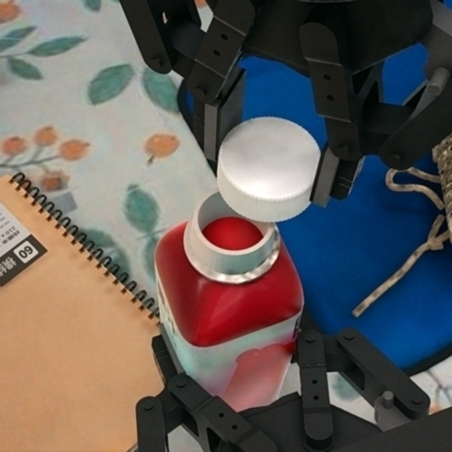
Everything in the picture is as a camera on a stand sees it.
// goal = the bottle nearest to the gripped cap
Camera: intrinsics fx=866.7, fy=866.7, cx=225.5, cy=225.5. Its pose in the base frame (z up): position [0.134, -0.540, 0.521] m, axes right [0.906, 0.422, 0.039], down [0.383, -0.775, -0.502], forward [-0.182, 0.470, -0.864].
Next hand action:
Move the gripped cap 12 mm left and 16 mm towards the camera. Then slide it straight on.
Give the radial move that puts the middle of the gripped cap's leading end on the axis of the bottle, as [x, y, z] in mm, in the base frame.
[-5.8, -19.3, 0.0]
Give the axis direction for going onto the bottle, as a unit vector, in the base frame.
[0.00, 0.00, -1.00]
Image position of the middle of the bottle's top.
(233, 219)
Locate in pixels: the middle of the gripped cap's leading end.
(267, 179)
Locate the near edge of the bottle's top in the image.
(229, 255)
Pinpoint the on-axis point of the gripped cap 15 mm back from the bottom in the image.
(270, 158)
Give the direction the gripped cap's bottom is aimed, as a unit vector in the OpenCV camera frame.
[-0.04, 0.52, 0.85]
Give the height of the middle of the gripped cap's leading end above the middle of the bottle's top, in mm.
6 mm
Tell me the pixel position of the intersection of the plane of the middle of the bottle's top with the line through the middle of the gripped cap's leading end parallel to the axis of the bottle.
(265, 188)
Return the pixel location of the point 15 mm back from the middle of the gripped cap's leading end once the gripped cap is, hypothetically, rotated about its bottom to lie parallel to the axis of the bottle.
(270, 158)
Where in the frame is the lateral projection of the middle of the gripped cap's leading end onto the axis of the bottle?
(234, 210)
